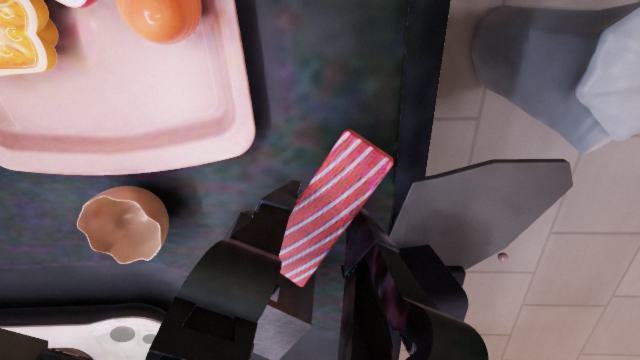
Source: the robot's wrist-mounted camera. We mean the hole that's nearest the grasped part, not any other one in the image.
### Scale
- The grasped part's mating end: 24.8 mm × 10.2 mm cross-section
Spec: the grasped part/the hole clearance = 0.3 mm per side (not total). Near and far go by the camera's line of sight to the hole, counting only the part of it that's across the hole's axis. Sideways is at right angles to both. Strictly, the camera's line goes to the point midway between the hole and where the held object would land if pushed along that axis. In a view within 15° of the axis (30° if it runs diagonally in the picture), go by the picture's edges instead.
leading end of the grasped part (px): [283, 268]
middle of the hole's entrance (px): [256, 283]
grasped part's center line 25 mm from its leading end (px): [310, 230]
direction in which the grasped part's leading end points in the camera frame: [-0.53, 0.80, 0.29]
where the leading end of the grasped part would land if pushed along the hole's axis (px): [271, 284]
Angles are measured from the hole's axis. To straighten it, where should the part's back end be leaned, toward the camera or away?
It should be leaned toward the camera.
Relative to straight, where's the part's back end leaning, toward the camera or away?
It's leaning away from the camera.
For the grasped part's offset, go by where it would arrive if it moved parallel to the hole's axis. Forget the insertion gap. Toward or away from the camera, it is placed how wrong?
Too far away from the camera
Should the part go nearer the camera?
Yes
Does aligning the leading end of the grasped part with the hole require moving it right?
no
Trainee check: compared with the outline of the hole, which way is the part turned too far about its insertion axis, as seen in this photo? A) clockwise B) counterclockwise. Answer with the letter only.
A
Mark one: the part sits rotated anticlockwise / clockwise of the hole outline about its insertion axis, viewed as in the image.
clockwise
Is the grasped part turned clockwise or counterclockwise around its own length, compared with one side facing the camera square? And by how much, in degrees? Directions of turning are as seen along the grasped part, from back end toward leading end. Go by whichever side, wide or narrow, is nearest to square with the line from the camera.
2 deg counterclockwise
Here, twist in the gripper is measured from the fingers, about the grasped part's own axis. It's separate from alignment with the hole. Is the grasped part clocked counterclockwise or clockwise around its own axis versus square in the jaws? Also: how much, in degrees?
18 deg clockwise
